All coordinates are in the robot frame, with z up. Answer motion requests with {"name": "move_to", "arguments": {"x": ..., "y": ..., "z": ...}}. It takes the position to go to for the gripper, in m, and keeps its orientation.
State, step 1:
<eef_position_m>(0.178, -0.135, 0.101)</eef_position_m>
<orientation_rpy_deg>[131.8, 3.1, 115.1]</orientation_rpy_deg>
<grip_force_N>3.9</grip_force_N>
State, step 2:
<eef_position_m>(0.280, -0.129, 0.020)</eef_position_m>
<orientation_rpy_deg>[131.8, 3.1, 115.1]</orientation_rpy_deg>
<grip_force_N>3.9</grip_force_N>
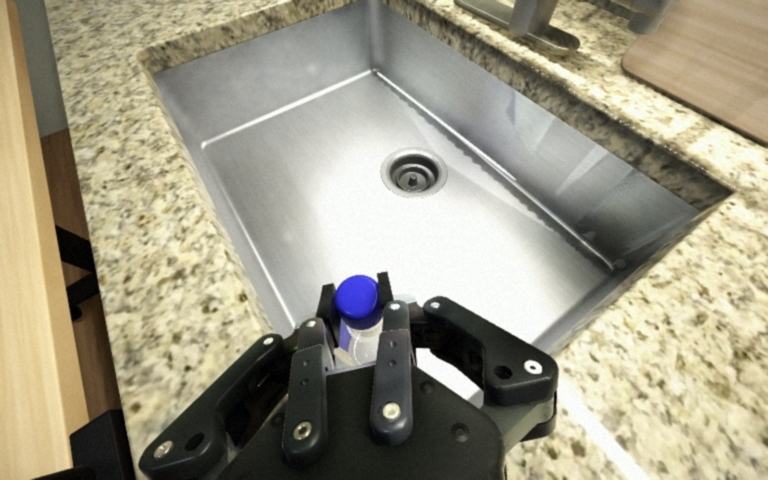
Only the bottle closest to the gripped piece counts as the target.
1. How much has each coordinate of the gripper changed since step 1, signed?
(0.102, 0.006, -0.081)

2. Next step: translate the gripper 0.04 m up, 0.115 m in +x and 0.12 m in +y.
{"name": "move_to", "arguments": {"x": 0.395, "y": -0.009, "z": 0.060}}

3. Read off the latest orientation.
[131.8, 3.1, 115.1]
